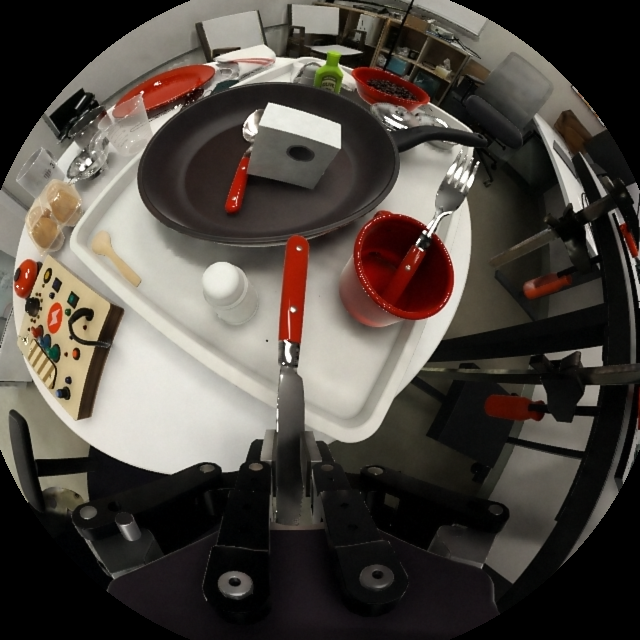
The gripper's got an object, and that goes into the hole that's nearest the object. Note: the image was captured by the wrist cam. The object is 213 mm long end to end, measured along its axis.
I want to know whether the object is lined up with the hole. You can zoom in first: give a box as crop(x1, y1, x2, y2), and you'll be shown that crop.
crop(150, 80, 400, 330)
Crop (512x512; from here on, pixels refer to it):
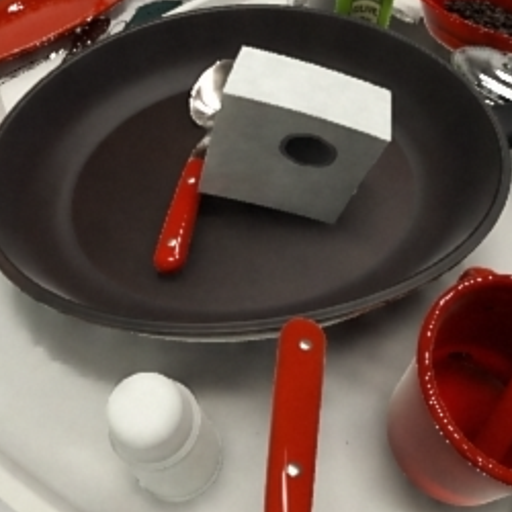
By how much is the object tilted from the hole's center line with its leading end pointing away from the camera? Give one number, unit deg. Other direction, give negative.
+15
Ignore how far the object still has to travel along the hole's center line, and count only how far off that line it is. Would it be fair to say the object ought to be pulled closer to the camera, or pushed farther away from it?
pushed
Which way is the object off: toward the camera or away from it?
Toward the camera, 2 mm.
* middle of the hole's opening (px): [308, 150]
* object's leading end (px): [304, 322]
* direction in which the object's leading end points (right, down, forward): [0.01, -0.90, 0.44]
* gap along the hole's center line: 105 mm
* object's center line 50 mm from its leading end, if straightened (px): [293, 446]
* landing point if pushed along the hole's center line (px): [324, 149]
